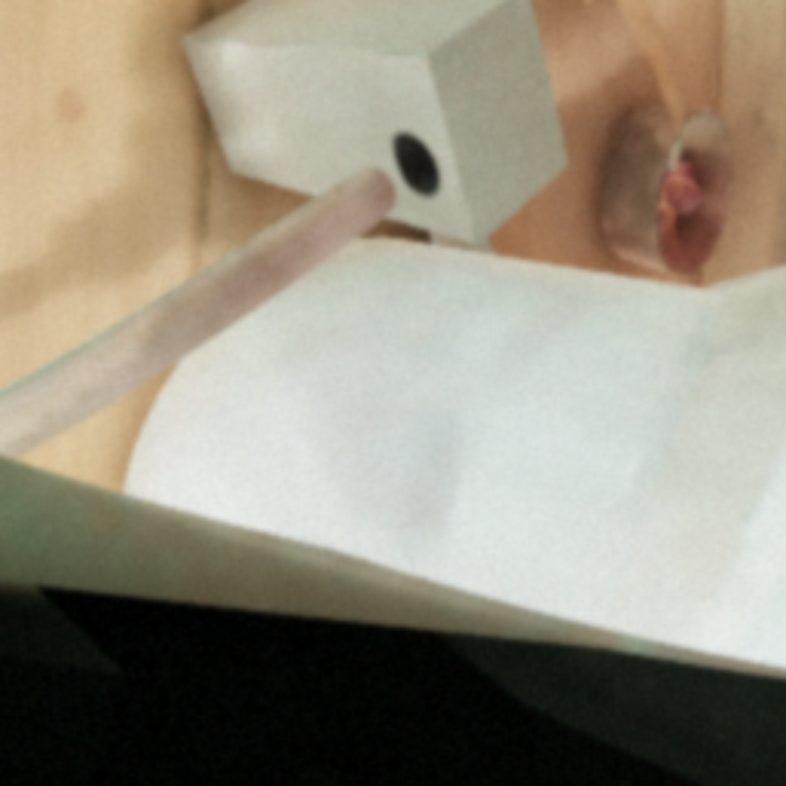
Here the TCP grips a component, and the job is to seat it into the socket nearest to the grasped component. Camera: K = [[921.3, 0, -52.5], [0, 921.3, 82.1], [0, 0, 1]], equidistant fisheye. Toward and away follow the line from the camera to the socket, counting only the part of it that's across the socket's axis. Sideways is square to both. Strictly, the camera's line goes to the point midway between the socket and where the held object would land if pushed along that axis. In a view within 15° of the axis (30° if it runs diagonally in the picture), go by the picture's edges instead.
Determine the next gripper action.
Tilt the component's rear end 4° further from the camera, pivoting on its leading end. Then slide it straight in.
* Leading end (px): [383, 184]
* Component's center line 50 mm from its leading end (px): [204, 309]
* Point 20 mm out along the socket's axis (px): [350, 211]
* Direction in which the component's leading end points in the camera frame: [0.87, -0.42, 0.27]
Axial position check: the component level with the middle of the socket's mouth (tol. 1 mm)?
No
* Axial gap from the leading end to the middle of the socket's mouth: 9.8 mm
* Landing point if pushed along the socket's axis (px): [413, 162]
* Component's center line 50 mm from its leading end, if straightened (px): [197, 311]
